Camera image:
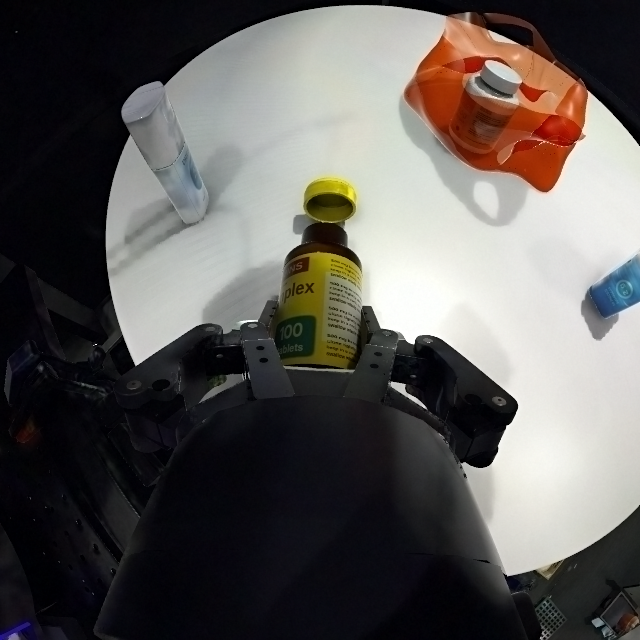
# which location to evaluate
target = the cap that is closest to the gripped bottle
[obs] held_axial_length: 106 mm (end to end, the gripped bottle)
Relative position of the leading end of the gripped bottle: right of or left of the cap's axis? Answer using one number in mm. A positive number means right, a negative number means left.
-2.2
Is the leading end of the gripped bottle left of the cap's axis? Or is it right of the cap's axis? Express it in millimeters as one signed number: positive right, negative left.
-2.2
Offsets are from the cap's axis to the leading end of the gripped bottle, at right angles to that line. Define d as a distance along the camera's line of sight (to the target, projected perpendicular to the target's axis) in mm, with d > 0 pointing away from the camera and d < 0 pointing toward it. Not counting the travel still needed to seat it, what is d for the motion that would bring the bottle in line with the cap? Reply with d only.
9.6
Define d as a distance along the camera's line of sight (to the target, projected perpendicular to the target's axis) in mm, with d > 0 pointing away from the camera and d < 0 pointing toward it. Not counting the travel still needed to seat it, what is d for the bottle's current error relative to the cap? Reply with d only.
-9.6
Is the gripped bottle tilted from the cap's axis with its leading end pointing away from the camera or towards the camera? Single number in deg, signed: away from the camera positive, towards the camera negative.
11.0
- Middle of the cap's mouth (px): (329, 208)
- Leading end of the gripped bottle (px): (324, 238)
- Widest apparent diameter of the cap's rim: 47 px
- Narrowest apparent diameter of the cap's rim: 27 px
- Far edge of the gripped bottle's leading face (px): (324, 252)
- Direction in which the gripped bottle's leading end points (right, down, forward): [0.06, -0.89, 0.46]
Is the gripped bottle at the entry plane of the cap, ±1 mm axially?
No
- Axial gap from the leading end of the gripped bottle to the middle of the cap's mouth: 32.5 mm
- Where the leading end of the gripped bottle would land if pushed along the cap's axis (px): (327, 200)
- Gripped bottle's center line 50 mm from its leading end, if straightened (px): (320, 308)
